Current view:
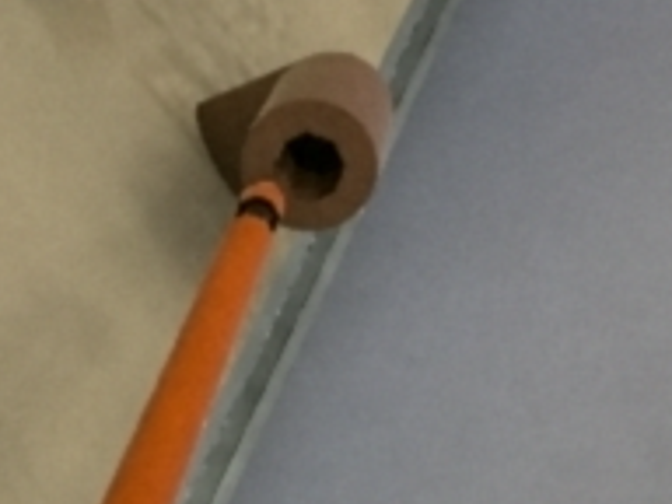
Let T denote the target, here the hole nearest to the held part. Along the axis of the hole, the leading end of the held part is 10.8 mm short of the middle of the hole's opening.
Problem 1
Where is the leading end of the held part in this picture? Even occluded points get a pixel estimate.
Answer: (268, 190)
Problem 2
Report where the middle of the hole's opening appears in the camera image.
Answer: (308, 167)
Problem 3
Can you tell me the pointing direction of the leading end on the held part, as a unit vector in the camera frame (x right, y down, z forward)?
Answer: [0.25, -0.57, 0.78]
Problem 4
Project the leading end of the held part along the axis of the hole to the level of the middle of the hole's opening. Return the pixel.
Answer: (277, 172)
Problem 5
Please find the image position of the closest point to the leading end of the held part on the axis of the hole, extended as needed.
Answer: (300, 185)
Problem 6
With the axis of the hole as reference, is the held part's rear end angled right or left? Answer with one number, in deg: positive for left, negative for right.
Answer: -1.2
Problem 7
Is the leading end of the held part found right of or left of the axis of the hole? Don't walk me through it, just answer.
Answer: left
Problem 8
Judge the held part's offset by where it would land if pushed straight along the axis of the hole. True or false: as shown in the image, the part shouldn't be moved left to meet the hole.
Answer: True
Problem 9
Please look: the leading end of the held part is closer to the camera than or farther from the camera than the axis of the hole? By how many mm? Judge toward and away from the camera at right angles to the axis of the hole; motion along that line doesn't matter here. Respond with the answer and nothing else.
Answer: farther, 4 mm
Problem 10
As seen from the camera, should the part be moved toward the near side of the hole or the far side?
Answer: near
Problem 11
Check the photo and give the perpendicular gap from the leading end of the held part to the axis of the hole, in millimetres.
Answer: 7 mm
